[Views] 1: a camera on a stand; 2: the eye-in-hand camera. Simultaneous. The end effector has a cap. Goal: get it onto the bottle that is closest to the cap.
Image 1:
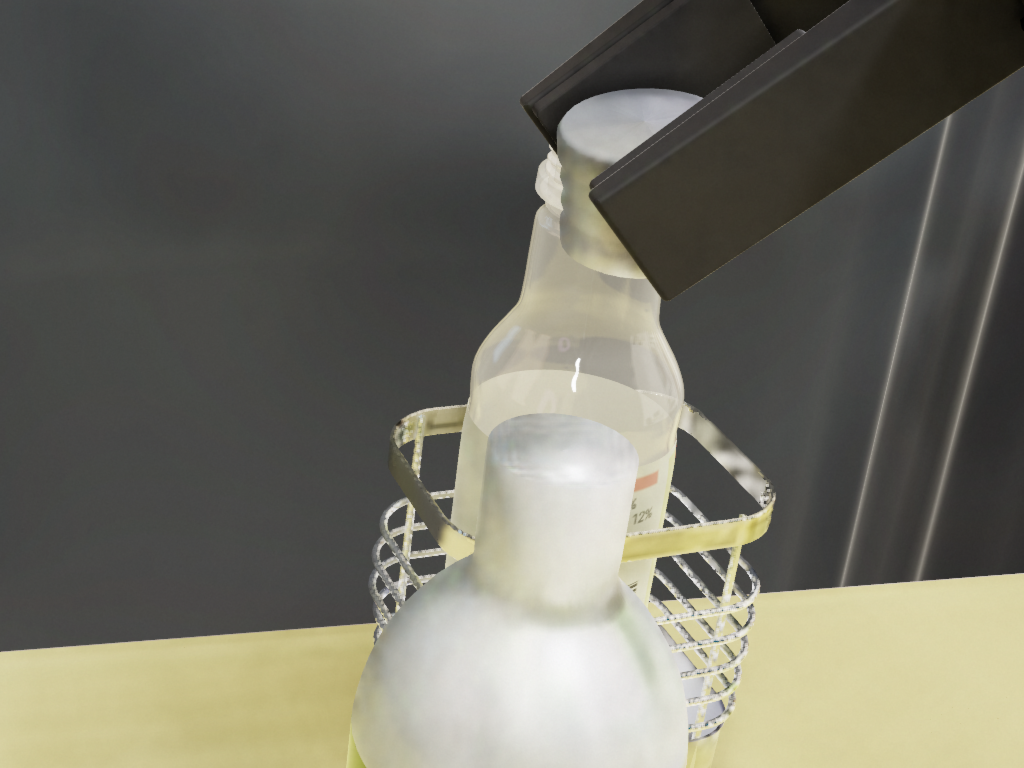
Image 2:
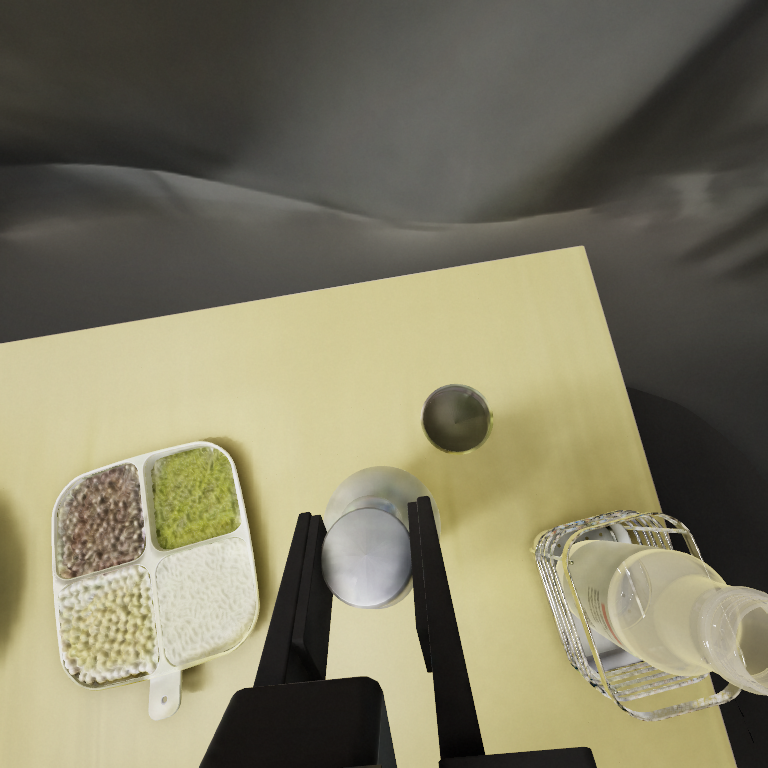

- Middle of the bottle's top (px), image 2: (369, 527)
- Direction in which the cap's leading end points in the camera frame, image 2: [0.14, 0.44, 0.89]
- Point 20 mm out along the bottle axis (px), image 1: (578, 349)

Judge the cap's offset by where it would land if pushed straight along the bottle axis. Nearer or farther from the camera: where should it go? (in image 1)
nearer

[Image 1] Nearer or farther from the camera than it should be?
farther
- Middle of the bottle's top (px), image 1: (563, 450)

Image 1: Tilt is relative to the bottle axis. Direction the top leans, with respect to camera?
Toward the camera.

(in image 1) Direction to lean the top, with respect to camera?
Away from the camera.
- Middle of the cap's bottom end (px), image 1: (644, 241)
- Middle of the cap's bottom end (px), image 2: (377, 562)
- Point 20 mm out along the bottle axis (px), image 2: (364, 529)
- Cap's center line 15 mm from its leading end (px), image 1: (644, 161)
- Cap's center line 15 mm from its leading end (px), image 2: (370, 557)
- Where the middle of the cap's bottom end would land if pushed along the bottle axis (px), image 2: (385, 553)
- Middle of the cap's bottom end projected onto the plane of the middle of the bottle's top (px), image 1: (612, 432)

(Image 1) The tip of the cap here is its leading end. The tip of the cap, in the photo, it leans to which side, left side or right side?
right

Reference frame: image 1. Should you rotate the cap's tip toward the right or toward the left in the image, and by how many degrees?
Toward the left, 9°
